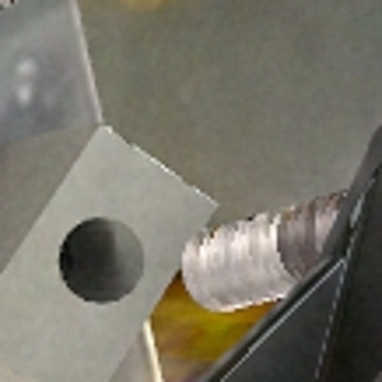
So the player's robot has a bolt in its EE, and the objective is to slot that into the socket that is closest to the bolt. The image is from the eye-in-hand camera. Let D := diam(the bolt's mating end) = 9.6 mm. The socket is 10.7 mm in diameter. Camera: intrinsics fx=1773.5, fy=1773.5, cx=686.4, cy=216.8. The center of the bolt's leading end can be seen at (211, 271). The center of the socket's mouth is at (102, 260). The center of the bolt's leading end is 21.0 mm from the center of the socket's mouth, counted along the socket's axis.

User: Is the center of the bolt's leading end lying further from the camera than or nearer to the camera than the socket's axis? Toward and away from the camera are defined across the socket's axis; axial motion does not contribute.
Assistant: further
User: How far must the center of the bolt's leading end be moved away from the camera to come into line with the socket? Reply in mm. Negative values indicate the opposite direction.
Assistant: -5.1
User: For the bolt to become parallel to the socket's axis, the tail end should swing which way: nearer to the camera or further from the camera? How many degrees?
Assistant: nearer, 15 deg
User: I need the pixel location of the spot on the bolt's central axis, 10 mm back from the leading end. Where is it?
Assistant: (267, 256)
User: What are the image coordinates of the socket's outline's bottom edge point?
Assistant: (103, 304)
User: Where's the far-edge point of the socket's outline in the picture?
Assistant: (145, 259)
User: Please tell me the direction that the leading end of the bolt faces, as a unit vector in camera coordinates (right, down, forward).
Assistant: [-0.79, 0.19, 0.58]
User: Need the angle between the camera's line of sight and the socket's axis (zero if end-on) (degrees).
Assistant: 20 deg
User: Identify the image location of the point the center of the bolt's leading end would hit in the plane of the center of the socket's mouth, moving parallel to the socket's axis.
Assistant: (142, 273)
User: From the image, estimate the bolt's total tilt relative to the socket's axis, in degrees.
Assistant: 17 deg
